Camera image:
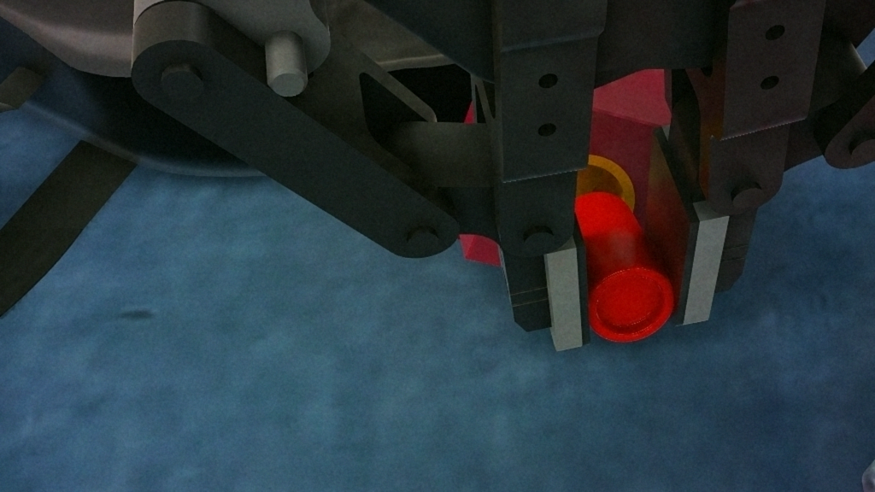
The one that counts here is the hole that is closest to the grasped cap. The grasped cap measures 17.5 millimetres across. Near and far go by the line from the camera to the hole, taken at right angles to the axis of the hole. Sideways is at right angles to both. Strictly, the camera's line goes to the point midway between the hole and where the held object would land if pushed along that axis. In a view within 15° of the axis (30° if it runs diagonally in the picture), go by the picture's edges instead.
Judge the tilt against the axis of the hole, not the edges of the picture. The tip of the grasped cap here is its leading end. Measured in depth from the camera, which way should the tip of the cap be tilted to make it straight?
Toward the camera
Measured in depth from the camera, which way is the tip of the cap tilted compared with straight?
Away from the camera
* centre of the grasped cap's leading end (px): (593, 226)
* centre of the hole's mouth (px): (575, 208)
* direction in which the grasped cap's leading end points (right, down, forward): [-0.09, -0.51, 0.85]
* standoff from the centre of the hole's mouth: 9.0 mm
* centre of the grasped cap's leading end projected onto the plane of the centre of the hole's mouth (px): (583, 205)
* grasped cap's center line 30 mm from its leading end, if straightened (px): (631, 308)
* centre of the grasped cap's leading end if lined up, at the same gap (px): (585, 229)
